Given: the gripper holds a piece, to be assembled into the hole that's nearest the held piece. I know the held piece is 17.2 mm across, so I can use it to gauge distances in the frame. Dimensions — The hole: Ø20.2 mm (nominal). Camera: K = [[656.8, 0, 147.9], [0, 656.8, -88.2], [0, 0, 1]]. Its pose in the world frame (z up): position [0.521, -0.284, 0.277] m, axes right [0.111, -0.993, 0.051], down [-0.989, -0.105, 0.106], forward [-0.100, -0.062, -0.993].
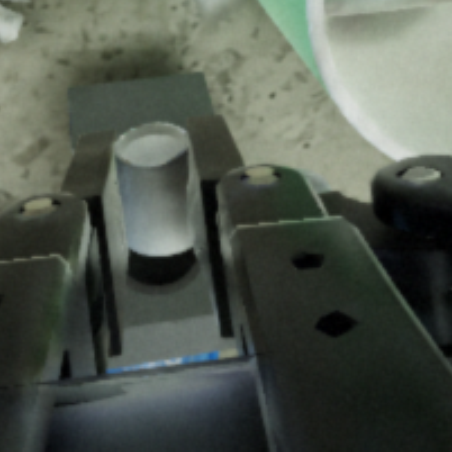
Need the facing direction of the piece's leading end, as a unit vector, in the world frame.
[-0.96, -0.25, -0.11]
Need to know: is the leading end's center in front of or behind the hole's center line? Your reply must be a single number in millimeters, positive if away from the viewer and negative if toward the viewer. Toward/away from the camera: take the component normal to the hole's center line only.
-12.8
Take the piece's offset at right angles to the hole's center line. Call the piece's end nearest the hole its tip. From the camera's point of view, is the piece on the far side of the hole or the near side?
The near side
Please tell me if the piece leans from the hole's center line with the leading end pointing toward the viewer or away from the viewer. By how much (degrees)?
Toward, 25°
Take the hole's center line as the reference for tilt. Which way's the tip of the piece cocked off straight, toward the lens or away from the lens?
Toward
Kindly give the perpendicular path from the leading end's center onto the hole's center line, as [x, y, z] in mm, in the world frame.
[6.7, 1.4, -10.9]
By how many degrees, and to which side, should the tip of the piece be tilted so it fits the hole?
9° to the left
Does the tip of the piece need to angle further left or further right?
Further left
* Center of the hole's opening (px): (156, 240)
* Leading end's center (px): (164, 225)
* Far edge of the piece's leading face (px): (168, 195)
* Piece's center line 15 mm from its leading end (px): (154, 155)
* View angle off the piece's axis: 52°
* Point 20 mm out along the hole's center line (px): (157, 196)
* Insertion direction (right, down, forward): [0.00, 0.78, 0.62]
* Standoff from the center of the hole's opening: 33.2 mm
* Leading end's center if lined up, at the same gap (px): (157, 163)
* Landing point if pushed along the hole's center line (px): (162, 299)
